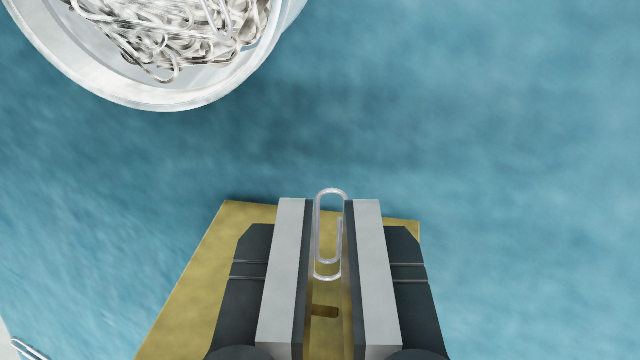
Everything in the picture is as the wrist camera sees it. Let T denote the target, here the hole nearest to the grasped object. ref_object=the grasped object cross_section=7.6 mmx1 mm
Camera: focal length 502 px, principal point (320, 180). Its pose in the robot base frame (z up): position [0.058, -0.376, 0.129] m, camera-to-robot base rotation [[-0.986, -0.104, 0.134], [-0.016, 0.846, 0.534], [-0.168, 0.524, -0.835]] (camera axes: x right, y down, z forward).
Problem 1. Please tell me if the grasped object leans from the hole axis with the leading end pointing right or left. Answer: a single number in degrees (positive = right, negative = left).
0

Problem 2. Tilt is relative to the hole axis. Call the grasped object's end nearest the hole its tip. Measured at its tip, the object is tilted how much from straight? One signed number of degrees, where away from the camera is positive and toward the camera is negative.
+10°

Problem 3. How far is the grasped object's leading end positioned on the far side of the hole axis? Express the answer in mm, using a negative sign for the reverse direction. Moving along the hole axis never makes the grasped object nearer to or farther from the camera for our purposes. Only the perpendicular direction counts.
-2

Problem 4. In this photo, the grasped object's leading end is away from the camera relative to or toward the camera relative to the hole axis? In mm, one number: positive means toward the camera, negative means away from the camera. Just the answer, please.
2

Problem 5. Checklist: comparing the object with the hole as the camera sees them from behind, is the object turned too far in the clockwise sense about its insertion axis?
No

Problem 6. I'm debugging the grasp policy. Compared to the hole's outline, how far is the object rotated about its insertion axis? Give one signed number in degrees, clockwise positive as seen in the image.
-9°

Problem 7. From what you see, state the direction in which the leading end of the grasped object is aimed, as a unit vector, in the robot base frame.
[0.02, 0.99, -0.17]

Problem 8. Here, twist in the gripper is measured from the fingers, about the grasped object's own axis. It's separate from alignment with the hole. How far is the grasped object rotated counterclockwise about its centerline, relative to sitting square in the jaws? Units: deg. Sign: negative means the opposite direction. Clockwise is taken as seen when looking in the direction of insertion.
1

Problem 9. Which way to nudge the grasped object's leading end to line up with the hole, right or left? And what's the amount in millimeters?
left, 2 mm

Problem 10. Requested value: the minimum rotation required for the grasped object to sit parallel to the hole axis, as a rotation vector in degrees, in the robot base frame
[10, 0, 1]

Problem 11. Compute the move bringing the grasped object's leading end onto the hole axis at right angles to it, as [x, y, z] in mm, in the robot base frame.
[2.1, 0.0, -1.3]

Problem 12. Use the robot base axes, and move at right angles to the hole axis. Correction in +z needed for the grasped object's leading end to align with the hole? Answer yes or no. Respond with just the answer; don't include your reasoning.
no
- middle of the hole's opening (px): (318, 310)
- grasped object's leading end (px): (326, 279)
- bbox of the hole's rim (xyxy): [297, 302, 339, 318]
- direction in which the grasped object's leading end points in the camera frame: [-0.01, 0.74, 0.67]
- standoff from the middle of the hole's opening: 12 mm
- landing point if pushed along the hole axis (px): (325, 315)
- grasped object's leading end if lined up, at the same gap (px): (318, 274)
